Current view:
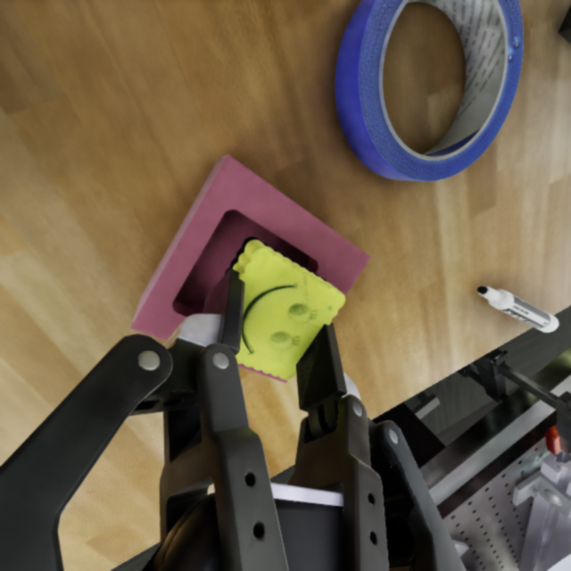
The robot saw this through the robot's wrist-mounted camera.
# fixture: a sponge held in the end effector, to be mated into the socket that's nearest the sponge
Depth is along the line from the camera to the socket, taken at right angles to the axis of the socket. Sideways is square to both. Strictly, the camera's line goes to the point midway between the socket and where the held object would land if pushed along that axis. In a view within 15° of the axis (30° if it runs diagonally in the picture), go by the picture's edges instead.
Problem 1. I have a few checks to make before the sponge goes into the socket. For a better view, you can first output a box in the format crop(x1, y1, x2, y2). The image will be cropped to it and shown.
crop(110, 110, 370, 370)
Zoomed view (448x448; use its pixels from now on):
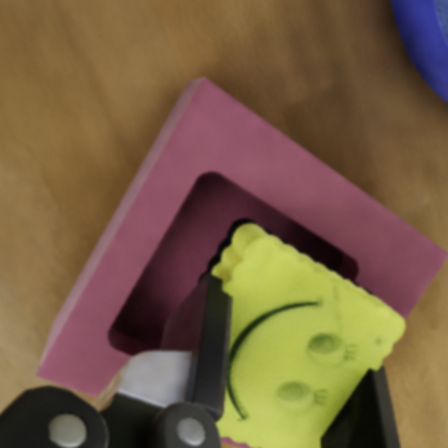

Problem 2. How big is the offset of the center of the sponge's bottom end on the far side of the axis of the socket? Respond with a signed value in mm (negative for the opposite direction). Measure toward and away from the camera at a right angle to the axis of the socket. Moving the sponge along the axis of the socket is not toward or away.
+9.8

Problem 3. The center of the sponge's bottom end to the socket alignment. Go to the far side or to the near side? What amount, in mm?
Near side, 9.8 mm

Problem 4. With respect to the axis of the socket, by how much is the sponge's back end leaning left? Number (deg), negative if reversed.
-0.1

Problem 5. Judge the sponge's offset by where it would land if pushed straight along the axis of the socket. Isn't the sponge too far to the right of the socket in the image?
Yes

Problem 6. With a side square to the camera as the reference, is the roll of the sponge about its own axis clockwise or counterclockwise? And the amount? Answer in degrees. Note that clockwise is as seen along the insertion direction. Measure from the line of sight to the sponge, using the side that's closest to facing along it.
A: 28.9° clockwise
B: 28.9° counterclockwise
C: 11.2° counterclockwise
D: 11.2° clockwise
B

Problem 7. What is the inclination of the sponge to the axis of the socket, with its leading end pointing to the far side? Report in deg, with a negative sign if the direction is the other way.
-0.6

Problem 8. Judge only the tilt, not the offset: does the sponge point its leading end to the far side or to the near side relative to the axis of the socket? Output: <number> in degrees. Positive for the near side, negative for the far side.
+0.6

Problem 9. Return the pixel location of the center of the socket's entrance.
(240, 302)

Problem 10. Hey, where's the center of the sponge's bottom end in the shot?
(266, 330)

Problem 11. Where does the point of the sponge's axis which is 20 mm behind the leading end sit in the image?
(286, 362)

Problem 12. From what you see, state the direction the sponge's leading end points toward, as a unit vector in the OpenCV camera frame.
[-0.32, -0.36, 0.88]

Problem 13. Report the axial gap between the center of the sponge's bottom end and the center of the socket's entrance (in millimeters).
4.5 mm

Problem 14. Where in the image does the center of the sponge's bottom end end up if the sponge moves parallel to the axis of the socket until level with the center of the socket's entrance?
(262, 323)

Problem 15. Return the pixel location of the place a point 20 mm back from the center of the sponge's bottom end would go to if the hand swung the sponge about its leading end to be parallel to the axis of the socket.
(285, 361)
